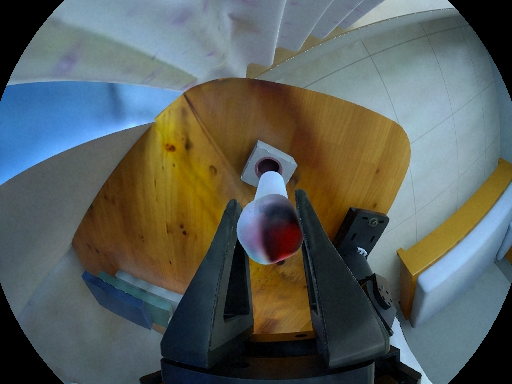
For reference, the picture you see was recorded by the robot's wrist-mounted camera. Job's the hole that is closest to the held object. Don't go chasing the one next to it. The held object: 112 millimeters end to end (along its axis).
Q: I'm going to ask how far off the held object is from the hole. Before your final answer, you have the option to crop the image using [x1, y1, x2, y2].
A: [220, 130, 350, 260]
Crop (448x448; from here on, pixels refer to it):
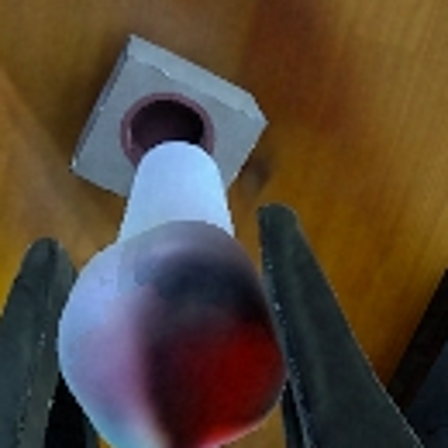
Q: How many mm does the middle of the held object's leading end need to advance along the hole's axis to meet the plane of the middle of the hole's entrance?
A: Can't tell exactly at this size: roughly 11 to 32 mm. A closer look would settle it.
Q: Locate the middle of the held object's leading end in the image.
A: [178, 181]
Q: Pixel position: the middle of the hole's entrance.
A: [167, 136]
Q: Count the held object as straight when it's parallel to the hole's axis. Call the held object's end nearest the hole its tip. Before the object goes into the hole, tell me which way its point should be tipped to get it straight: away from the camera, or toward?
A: Toward
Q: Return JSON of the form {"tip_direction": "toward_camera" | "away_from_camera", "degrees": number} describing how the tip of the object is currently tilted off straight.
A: {"tip_direction": "away_from_camera", "degrees": 10}
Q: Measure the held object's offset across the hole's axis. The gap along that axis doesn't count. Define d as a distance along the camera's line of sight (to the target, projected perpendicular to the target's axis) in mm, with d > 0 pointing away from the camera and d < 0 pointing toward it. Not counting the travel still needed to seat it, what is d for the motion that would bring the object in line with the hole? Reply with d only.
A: -5.1
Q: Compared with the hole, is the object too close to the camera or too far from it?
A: Too far
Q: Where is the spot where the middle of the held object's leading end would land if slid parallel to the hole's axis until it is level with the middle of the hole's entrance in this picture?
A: [175, 150]
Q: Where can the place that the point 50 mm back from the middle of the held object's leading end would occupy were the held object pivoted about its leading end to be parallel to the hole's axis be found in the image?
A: [187, 272]
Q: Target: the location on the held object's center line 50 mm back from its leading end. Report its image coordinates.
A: [179, 237]
